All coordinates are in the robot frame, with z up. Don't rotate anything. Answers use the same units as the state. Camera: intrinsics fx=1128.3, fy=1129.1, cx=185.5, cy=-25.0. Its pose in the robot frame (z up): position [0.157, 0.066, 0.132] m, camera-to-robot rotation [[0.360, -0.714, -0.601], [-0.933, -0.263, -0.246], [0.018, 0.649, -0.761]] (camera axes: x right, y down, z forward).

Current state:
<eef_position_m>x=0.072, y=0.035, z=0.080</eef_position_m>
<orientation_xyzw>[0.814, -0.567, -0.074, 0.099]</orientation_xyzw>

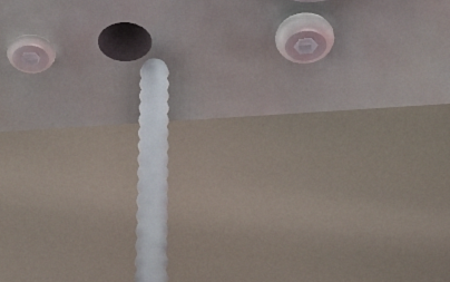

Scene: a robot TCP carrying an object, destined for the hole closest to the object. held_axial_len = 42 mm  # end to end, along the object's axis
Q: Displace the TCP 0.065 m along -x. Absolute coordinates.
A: x=0.007, y=0.035, z=0.080
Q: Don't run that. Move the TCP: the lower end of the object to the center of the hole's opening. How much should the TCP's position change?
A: x=0.001, y=0.004, z=-0.002
